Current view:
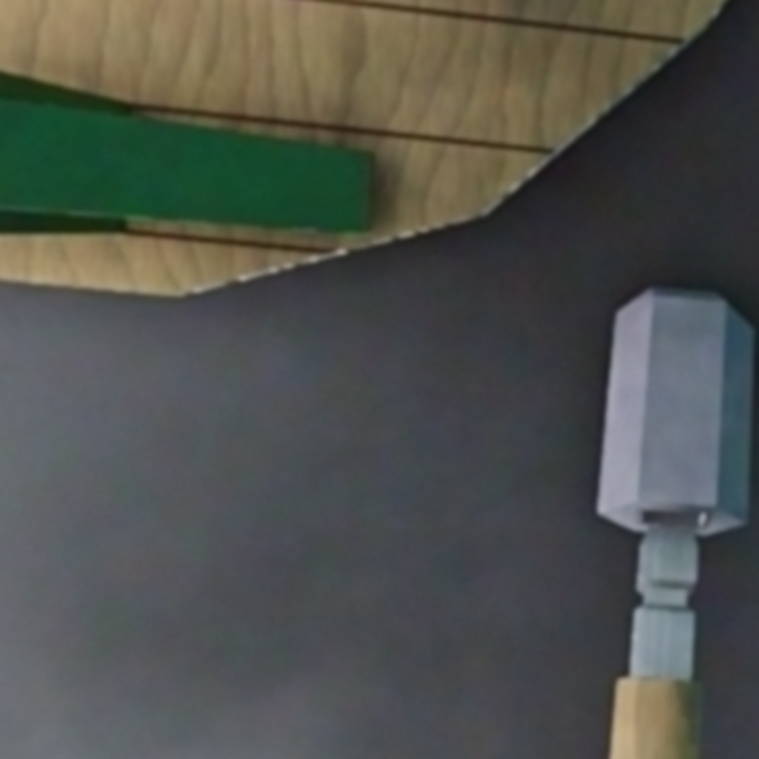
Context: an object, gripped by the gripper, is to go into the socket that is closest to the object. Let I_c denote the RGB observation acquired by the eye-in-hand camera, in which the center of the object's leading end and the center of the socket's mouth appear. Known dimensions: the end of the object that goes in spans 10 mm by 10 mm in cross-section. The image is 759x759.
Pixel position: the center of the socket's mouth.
(673, 519)

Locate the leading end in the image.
(670, 531)

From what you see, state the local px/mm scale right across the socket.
5.5

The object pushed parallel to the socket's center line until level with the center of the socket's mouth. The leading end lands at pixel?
(671, 514)

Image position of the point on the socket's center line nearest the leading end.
(671, 535)

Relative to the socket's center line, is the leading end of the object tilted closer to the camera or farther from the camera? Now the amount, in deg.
farther, 2.9 degrees

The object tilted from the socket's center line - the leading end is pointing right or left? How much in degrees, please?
right, 0.2 degrees

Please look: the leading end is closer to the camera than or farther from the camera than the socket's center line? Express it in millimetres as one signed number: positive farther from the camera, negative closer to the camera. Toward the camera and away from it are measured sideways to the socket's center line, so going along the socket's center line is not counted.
-3.2

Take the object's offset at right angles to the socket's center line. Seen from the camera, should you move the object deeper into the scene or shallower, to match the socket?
Deeper

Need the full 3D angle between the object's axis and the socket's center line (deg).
2.9 degrees
